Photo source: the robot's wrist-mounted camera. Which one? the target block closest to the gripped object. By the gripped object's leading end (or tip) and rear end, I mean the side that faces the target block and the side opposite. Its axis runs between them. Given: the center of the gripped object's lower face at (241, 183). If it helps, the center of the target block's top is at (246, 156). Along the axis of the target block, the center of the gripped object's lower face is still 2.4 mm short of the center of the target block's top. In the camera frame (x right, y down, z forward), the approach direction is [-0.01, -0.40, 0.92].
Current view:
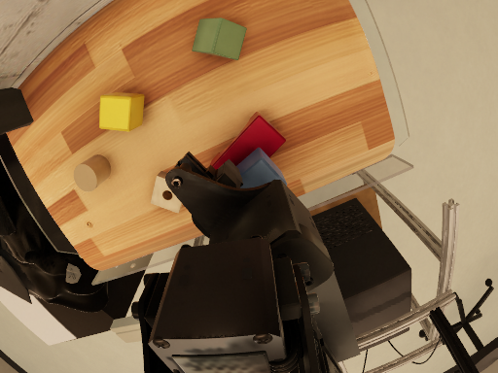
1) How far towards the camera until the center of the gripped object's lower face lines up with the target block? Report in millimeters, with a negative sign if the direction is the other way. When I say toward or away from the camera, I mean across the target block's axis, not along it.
21.5
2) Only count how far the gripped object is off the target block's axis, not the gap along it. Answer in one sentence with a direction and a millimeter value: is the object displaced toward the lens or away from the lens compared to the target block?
It is displaced 21.5 mm away from the lens.
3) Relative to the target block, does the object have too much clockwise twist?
Yes.
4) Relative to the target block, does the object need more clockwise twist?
No.
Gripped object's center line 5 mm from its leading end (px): (242, 185)
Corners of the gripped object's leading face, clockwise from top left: (203, 194), (258, 146), (281, 171), (226, 216)
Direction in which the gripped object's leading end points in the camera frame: [-0.04, -0.40, 0.92]
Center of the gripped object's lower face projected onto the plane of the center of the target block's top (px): (241, 182)
